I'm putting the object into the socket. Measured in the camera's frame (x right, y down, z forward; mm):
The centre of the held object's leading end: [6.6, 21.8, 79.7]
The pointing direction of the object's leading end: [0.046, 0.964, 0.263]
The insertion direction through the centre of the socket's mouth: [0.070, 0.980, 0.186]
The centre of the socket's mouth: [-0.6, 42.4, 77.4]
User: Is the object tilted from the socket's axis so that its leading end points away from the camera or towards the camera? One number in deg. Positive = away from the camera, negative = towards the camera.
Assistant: 5
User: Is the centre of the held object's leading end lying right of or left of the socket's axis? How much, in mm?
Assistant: Right, 8.6 mm
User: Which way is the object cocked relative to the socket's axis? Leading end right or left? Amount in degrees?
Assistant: Left, 1°
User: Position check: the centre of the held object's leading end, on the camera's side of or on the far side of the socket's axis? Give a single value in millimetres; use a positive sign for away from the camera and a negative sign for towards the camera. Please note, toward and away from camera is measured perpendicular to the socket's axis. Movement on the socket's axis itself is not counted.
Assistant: 6.0
